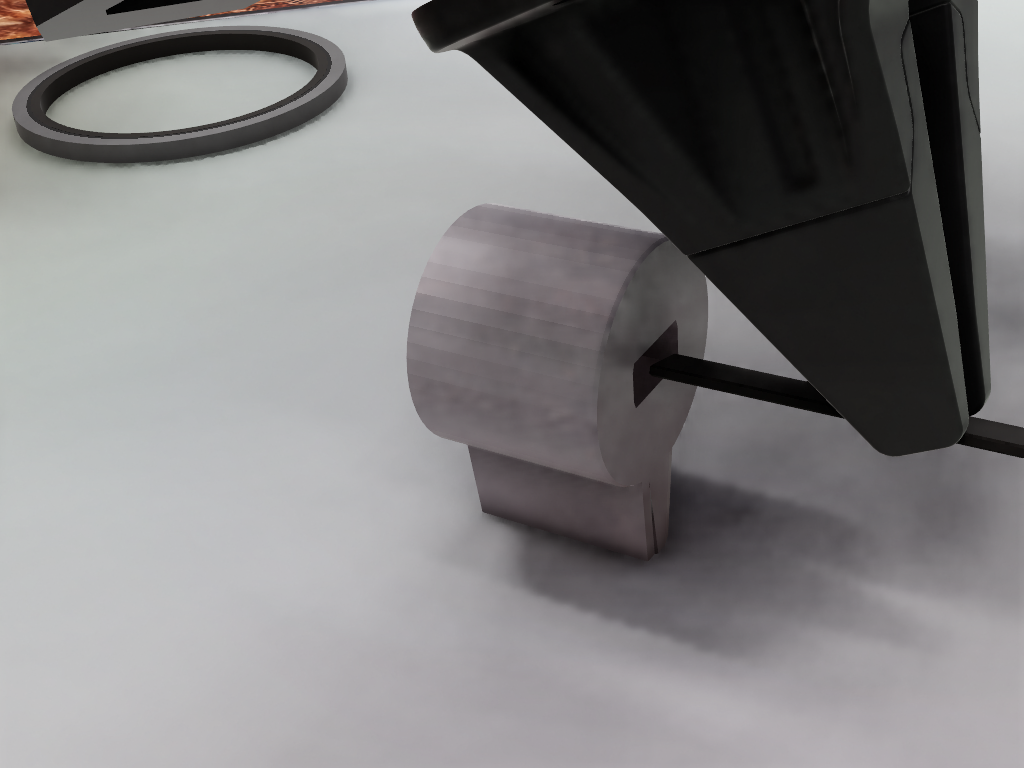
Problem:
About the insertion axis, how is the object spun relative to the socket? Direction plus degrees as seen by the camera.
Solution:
CW 18°
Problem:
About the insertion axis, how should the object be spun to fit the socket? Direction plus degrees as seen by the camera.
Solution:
CCW 18°
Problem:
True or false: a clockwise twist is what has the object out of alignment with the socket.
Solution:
True
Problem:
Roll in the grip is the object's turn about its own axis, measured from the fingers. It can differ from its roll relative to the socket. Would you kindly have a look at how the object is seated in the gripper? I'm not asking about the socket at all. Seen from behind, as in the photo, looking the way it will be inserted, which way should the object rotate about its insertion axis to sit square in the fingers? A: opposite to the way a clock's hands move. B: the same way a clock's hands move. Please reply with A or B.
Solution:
A
